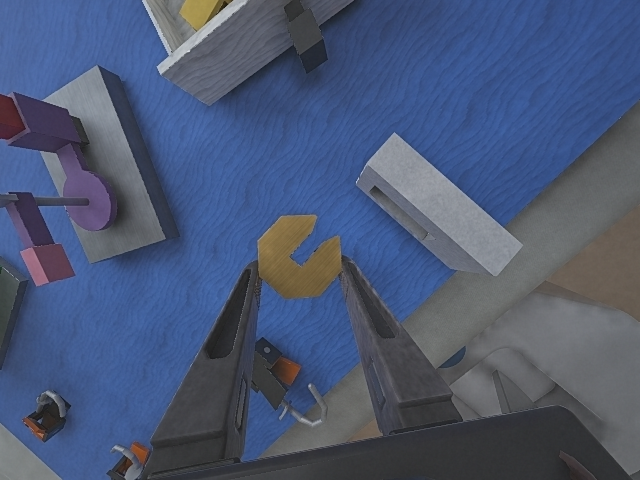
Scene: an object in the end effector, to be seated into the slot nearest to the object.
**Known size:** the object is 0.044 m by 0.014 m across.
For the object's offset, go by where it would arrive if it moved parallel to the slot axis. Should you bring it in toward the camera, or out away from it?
Out away from it

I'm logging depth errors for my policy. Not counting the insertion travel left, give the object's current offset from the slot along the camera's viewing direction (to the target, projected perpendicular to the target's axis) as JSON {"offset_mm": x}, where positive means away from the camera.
{"offset_mm": -3}

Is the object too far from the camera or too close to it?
Too close to the camera, by 3 mm.

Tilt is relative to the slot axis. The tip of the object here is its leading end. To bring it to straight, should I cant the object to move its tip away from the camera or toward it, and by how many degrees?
Tip toward the camera, 6°

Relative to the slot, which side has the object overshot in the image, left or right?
Left

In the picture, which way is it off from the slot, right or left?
left
